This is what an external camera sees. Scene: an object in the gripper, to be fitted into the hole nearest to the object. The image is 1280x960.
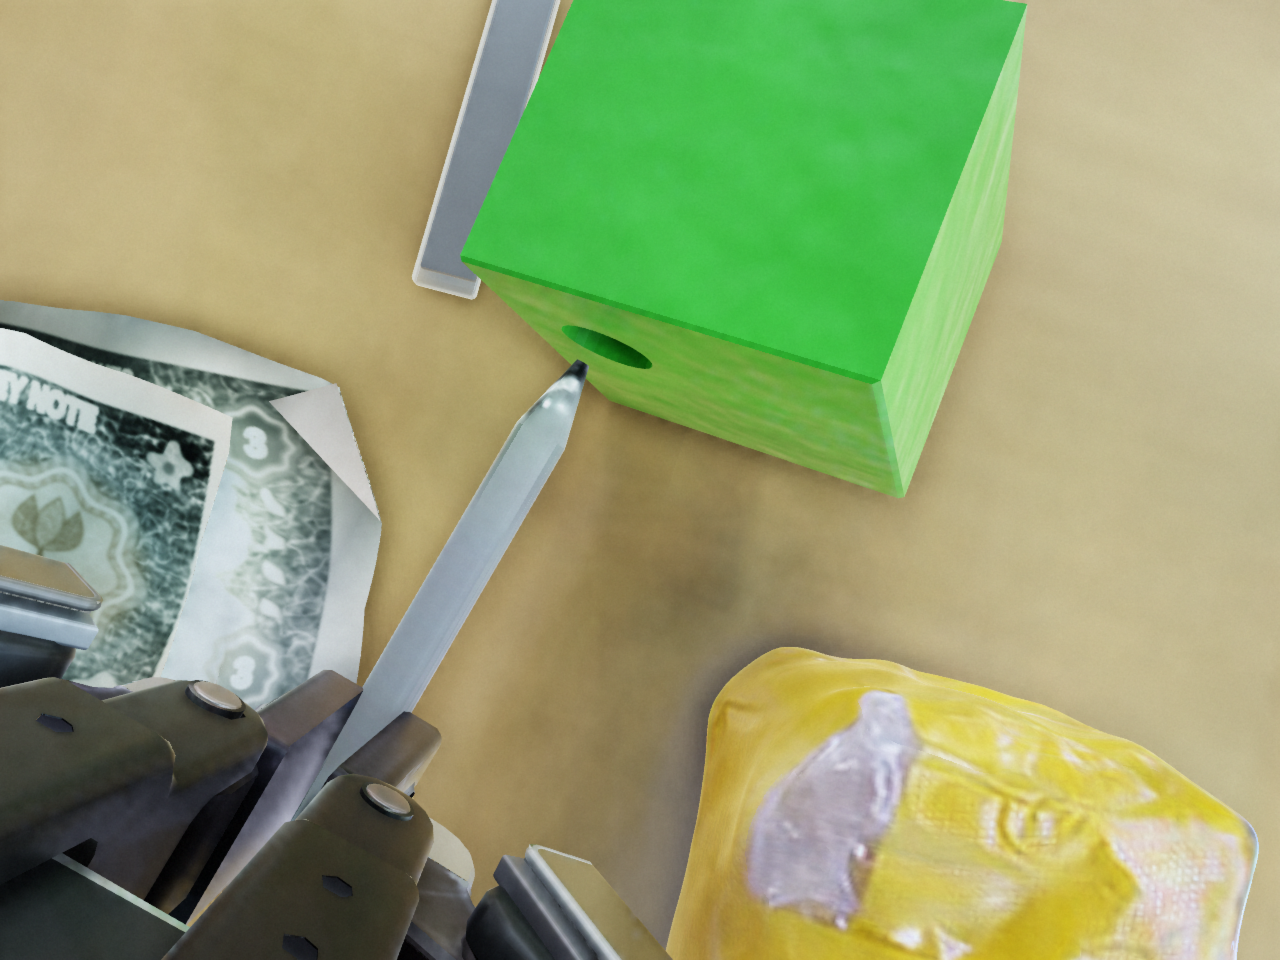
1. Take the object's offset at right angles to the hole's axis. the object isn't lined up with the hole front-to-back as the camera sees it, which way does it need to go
forward, toward the camera
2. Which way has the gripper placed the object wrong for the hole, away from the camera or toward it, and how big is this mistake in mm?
Away from the camera, 2.8 mm.
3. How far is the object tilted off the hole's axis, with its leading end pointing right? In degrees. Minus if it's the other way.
7
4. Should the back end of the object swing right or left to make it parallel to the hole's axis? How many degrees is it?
Right, 7°
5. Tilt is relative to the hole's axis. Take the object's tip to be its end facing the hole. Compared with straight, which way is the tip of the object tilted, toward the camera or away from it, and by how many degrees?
Toward the camera, 5°
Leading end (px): [582, 362]
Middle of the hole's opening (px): [606, 347]
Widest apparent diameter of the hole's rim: 99 px
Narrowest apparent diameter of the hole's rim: 21 px
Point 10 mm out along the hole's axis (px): [579, 412]
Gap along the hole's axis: 0.28 cm
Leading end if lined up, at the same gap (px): [599, 365]
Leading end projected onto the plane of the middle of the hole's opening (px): [590, 345]
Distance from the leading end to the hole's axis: 0.36 cm
